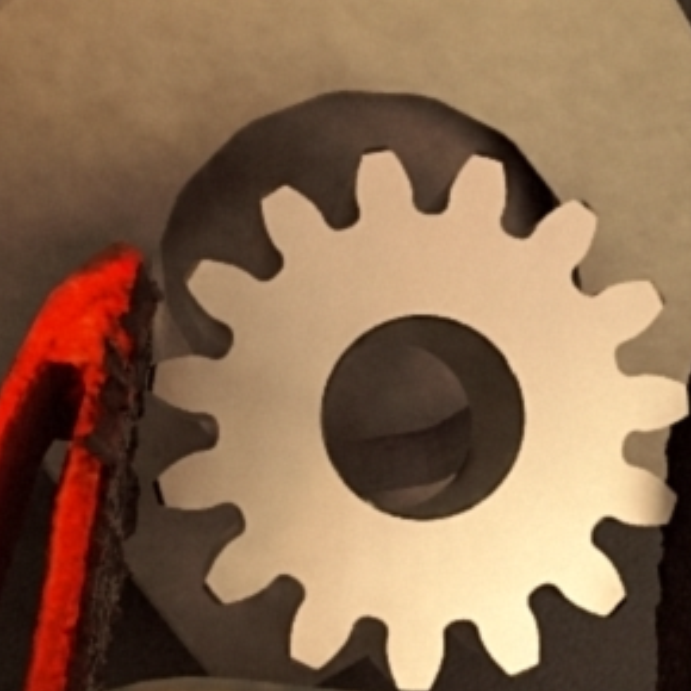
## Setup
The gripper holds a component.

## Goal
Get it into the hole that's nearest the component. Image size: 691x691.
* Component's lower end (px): (388, 425)
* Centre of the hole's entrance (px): (366, 301)
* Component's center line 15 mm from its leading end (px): (407, 420)
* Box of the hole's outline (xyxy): [152, 91, 579, 494]
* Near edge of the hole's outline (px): (338, 90)
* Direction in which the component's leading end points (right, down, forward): [-0.09, 0.05, 0.99]
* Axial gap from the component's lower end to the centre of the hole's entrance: 0.035 m
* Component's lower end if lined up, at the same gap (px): (383, 431)
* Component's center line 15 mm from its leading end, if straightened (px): (398, 498)
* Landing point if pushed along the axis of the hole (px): (370, 295)
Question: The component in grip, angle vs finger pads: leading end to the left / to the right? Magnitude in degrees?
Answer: 0°
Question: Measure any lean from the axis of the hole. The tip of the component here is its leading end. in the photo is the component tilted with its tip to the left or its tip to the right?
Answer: left
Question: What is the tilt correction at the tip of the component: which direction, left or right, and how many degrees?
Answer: Right, 6°
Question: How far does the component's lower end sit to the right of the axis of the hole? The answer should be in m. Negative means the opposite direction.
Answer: 0.001
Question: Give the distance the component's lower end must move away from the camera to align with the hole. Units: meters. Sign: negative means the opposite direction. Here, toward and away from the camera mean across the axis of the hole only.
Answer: 0.001
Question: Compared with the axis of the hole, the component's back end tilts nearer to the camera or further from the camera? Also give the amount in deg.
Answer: Nearer, 25°
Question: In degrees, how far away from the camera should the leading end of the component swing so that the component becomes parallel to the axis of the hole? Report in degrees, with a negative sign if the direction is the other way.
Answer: -25
